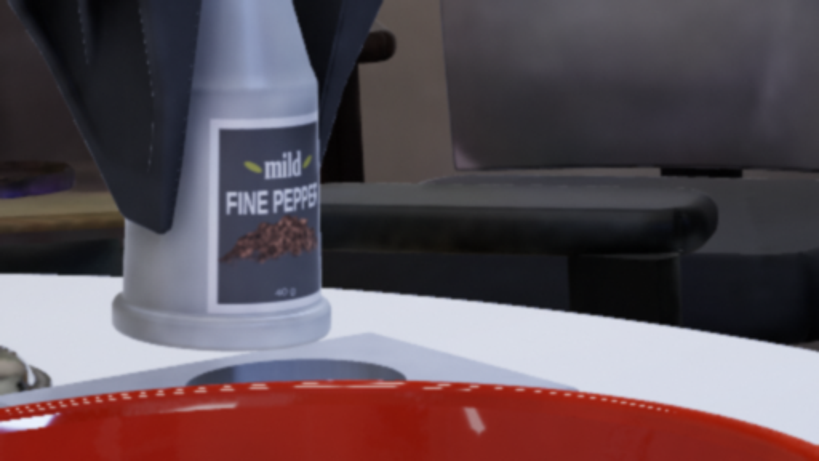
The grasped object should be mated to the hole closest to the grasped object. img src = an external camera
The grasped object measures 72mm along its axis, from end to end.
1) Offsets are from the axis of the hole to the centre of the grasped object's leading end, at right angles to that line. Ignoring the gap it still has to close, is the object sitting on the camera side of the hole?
Yes

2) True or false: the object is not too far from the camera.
True

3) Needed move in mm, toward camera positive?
-11 mm

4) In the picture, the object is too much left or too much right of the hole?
Too much left

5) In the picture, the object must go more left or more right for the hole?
More right

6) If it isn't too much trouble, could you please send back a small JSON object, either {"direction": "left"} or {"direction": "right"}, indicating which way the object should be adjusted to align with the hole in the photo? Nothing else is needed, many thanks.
{"direction": "right"}

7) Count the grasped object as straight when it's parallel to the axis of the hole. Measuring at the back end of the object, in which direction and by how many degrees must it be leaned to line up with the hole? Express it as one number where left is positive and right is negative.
+3.8°
